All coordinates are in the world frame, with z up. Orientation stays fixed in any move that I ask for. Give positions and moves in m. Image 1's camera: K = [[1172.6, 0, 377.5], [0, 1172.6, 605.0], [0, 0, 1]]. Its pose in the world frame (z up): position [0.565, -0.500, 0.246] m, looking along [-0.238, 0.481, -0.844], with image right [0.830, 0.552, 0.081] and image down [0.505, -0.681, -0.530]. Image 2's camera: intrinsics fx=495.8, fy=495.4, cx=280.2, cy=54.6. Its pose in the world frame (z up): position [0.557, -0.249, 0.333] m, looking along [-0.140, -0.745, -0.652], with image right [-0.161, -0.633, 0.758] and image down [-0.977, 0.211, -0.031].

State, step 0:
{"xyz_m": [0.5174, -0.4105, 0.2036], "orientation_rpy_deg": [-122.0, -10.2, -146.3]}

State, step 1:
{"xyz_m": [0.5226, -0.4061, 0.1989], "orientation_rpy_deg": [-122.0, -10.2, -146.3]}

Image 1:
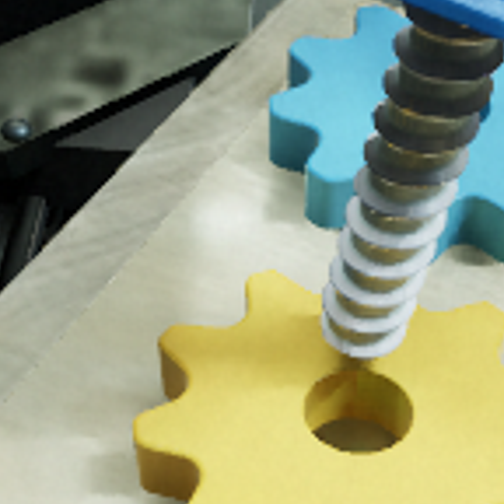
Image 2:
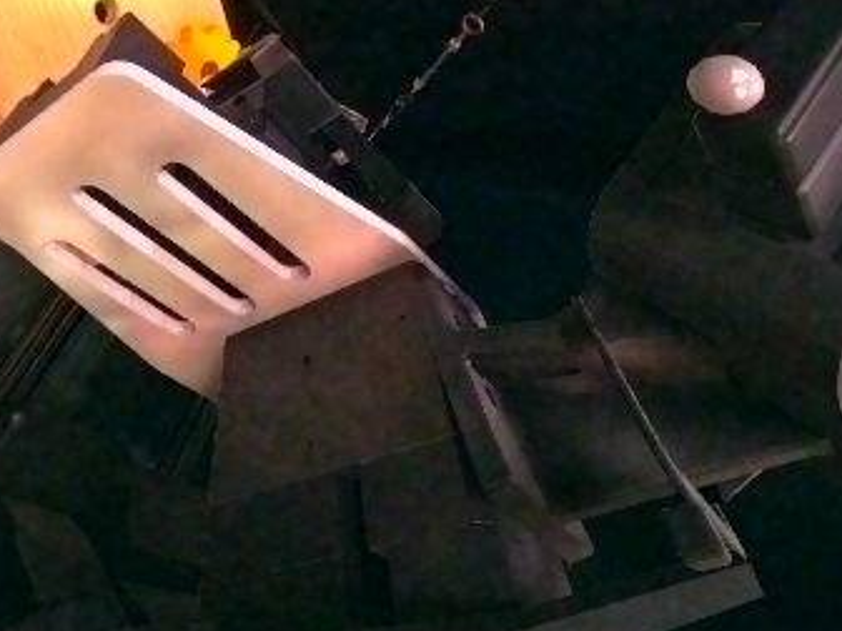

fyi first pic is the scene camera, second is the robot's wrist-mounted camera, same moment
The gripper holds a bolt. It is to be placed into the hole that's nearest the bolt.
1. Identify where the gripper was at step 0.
[0.5174, -0.4105, 0.2036]
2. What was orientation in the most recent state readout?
[-122.0, -10.2, -146.3]
